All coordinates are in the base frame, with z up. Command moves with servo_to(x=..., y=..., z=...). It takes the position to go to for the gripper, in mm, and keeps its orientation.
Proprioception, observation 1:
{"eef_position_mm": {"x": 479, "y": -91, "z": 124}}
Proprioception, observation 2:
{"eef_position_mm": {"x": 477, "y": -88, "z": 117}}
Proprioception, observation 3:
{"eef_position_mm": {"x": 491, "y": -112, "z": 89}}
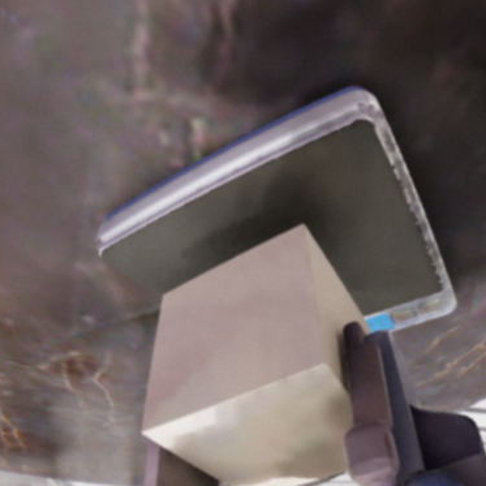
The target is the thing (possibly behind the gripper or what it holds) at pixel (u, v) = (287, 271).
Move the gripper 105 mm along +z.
servo_to(x=491, y=-112, z=194)

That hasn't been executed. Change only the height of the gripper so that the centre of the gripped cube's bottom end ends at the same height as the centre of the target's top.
servo_to(x=491, y=-112, z=69)
